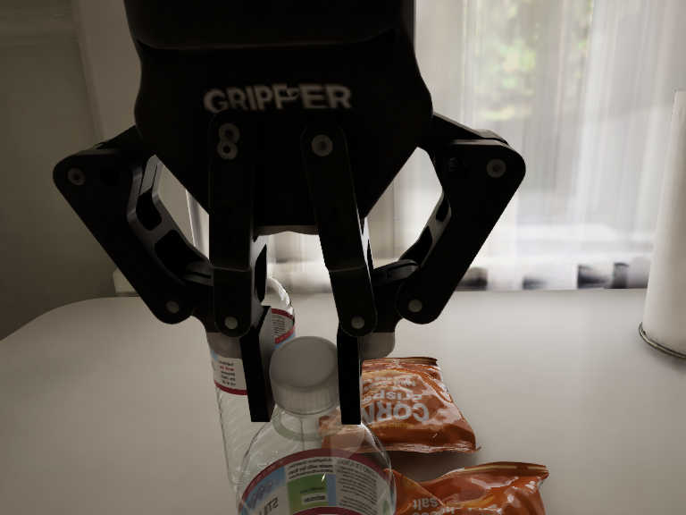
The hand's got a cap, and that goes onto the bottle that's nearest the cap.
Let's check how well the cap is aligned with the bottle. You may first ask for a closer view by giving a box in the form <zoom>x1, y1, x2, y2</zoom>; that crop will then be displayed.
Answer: <zoom>240, 340, 390, 490</zoom>
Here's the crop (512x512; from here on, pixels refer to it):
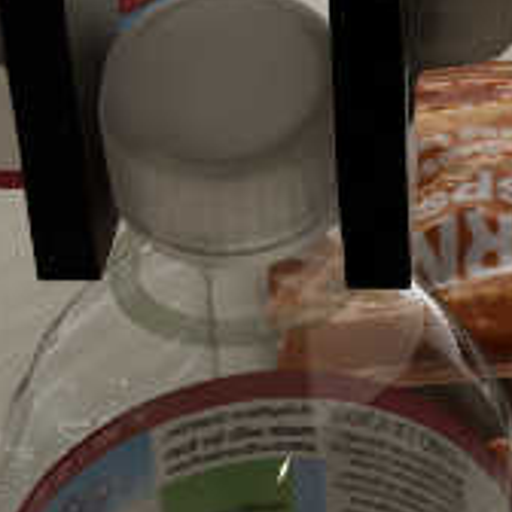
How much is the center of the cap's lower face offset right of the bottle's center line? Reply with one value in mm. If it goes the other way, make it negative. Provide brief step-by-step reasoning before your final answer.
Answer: Leading end at (236, 161), bottle at (240, 251)
Gap along the axis ≈ 11.7 mm
Pushed straight on, it lands at (243, 250)
Its miss has a component of 3.7 px right
Scale that way ≈ 8.87 px/mm
Offset = 3.7 / 8.87 = 0.4 mm
Answer: 0.4
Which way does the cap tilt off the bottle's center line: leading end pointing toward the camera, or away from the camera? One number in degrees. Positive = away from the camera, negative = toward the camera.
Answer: 19
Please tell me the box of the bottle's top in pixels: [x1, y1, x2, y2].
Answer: [108, 177, 371, 335]
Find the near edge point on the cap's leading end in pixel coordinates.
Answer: (247, 268)
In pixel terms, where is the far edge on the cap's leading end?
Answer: (227, 65)
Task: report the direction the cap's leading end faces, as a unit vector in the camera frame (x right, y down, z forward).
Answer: [0.05, 0.80, 0.60]
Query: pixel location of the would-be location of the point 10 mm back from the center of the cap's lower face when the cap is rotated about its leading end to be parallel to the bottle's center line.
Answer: (230, 81)
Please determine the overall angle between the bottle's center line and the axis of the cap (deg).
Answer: 19
